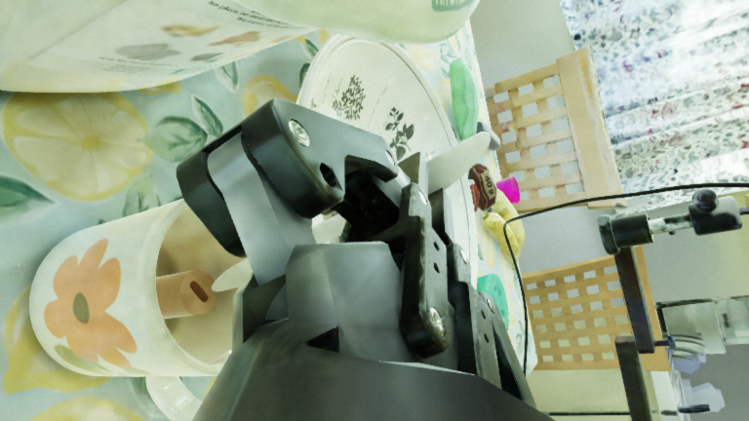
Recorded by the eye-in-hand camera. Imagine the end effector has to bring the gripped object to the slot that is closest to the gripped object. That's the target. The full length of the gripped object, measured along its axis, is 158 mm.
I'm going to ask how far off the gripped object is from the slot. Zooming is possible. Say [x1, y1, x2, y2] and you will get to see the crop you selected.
[160, 240, 260, 340]
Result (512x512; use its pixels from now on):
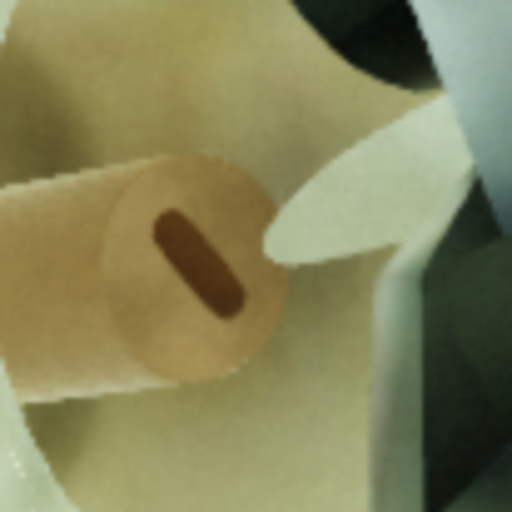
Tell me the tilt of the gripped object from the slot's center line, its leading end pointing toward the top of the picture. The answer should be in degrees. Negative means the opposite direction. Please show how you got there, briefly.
Leading end at [268, 252]
20 mm back along its center line: [406, 180]
If it were straight, that would be at [406, 229]
The difference has a component of 48.3 px toward the top of the picture
At about 10.38 px/mm, that's 48.3 / 10.38 = 4.7 mm
Its back end leans asin(4.7 / 20) = 14° that way, so its leading end points toward the bottom of the picture
Answer: -14
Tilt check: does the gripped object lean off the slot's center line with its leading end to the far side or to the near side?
near side
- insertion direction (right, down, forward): [-0.84, 0.19, 0.51]
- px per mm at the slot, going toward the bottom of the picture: 9.8
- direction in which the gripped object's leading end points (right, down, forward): [-0.81, 0.42, 0.41]
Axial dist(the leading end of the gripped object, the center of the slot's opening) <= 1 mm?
no
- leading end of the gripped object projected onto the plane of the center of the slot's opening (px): [202, 262]
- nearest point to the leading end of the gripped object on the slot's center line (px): [265, 254]
